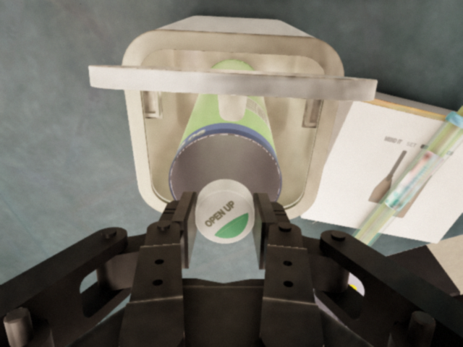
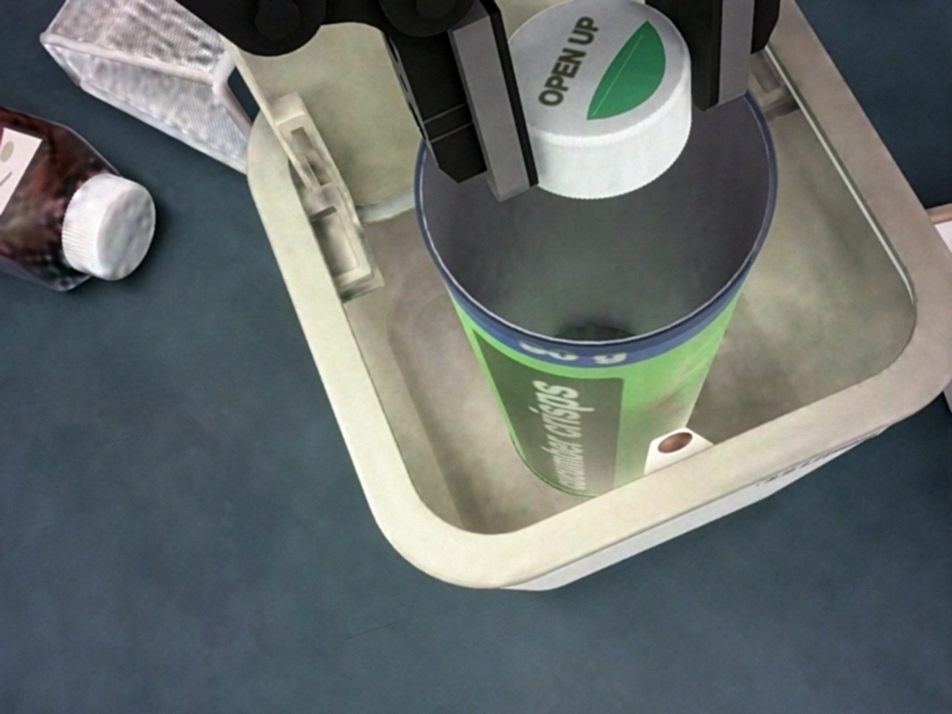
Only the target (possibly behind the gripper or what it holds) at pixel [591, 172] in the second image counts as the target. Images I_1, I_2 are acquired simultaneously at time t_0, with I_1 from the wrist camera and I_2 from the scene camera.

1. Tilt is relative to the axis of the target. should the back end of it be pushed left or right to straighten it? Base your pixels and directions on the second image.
right
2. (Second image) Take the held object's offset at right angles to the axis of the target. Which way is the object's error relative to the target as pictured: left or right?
Right
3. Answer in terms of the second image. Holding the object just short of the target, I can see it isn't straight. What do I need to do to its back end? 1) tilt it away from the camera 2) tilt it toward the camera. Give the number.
2
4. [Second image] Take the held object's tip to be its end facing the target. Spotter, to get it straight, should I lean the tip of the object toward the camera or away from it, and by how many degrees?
Away from the camera, 11°
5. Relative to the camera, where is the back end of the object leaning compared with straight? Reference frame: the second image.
Away from the camera
